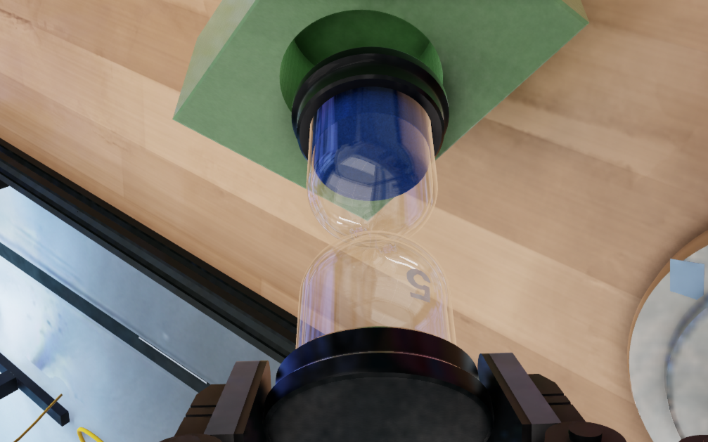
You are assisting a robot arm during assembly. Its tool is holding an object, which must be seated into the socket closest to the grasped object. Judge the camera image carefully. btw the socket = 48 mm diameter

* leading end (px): (369, 111)
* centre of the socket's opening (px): (361, 83)
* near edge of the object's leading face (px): (371, 44)
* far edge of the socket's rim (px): (360, 145)
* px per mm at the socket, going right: 3.4
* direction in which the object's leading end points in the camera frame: [0.00, -0.74, 0.67]
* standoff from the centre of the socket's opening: 5.1 mm
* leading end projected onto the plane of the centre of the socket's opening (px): (370, 100)
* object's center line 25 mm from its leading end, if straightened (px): (369, 168)
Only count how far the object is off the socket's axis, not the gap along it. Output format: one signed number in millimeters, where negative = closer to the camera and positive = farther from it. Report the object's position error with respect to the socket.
6.4
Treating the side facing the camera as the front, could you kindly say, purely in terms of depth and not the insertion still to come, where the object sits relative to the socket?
Behind it
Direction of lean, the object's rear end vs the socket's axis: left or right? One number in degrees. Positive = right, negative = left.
1
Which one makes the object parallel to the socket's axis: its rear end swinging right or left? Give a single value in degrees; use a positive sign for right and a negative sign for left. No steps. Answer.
-1
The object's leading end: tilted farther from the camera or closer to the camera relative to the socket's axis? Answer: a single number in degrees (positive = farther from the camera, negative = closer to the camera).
0
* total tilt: 1 degree
